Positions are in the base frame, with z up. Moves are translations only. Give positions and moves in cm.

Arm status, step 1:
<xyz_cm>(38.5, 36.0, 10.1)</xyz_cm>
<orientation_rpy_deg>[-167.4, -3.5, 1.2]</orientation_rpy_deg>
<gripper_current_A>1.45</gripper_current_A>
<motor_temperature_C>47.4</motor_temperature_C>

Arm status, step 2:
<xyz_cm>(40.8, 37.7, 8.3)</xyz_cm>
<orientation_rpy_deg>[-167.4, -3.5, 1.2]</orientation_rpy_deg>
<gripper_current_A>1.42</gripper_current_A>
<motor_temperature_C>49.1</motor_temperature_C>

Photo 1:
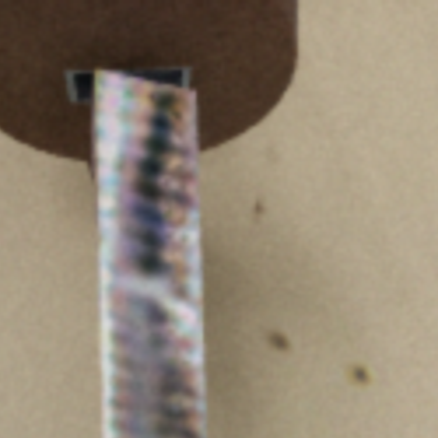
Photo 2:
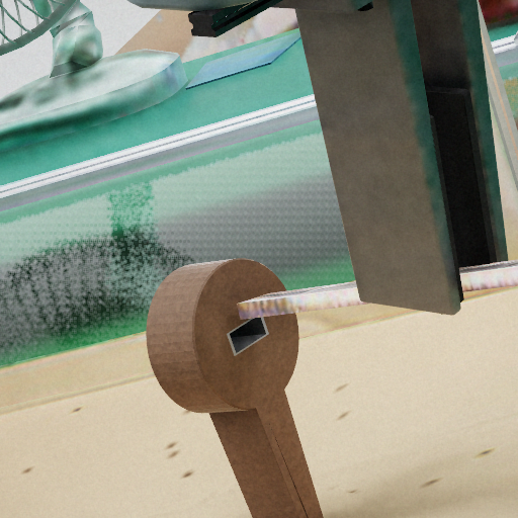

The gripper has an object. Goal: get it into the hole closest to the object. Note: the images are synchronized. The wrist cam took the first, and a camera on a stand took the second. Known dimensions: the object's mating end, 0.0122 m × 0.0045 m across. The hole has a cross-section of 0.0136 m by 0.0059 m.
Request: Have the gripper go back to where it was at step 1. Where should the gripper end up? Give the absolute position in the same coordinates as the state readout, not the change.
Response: (38.5, 36.0, 10.1)

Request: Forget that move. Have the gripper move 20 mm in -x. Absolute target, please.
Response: (38.8, 37.7, 8.3)
